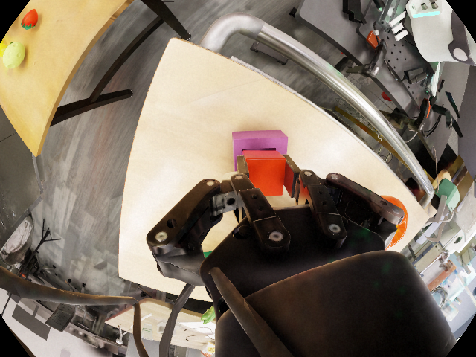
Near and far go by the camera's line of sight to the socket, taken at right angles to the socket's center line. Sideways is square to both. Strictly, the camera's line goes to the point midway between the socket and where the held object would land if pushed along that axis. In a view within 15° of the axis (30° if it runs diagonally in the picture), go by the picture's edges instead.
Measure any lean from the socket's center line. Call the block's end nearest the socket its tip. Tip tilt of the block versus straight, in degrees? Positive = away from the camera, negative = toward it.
+8°
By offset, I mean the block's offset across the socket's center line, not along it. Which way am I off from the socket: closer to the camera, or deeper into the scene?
Closer to the camera.
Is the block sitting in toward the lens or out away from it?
in
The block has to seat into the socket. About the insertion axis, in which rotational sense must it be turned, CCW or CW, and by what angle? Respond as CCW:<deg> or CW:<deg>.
CCW:3
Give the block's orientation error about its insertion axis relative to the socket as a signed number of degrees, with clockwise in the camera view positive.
3°
